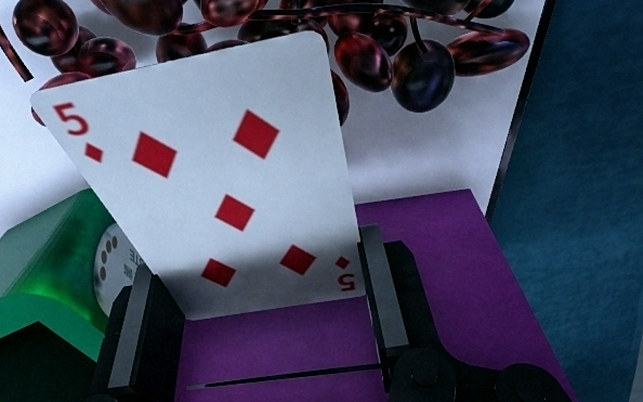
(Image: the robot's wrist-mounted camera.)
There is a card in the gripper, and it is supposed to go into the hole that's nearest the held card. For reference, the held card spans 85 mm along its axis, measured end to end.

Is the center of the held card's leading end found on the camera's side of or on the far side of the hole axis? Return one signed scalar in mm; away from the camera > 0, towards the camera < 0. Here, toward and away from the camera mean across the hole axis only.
13.6
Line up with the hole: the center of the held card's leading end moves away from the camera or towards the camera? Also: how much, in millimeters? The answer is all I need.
13.6 mm towards
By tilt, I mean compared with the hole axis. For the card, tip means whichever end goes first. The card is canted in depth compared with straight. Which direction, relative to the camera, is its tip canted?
Away from the camera
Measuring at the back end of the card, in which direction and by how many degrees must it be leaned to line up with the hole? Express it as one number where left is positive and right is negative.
-4°
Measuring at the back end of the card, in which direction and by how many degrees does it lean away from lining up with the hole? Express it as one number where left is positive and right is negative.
+4°
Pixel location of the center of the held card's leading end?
(275, 307)
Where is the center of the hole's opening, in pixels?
(299, 374)
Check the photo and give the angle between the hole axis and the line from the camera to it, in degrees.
33
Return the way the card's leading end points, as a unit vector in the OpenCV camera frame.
[0.20, 0.71, 0.68]
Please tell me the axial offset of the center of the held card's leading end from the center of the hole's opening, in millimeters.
15.0
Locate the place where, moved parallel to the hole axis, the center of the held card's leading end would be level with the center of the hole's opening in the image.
(285, 338)
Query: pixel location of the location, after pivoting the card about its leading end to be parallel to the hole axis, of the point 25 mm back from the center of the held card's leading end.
(258, 248)
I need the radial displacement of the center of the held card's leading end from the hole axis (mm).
13.6
